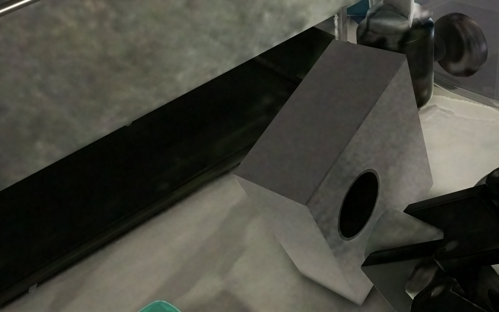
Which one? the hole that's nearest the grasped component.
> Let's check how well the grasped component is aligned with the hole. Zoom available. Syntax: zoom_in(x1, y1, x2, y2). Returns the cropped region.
zoom_in(280, 130, 460, 310)
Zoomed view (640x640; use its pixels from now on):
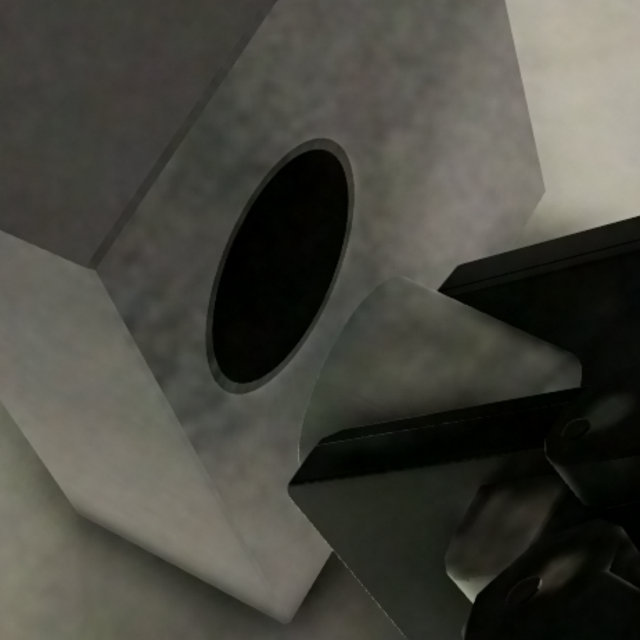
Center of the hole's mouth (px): [282, 267]
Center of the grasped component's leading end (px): [356, 377]
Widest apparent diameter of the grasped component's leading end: 223 px
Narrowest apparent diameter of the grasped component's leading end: 70 px
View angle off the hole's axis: 65°
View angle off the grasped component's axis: 72°
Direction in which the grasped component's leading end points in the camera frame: [-0.76, -0.35, 0.54]
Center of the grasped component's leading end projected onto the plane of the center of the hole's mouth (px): [311, 358]
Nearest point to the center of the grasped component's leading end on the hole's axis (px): [329, 286]

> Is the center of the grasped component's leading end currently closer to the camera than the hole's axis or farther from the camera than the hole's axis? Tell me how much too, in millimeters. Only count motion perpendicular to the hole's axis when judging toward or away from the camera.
Farther, 15 mm

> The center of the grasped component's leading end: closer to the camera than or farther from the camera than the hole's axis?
Farther

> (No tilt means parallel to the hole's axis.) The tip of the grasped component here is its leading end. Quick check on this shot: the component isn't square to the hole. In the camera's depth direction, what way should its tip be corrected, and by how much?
Away from the camera, 4°

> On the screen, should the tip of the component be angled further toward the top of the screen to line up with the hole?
No

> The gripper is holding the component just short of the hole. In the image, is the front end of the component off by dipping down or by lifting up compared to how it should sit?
up
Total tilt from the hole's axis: 4°
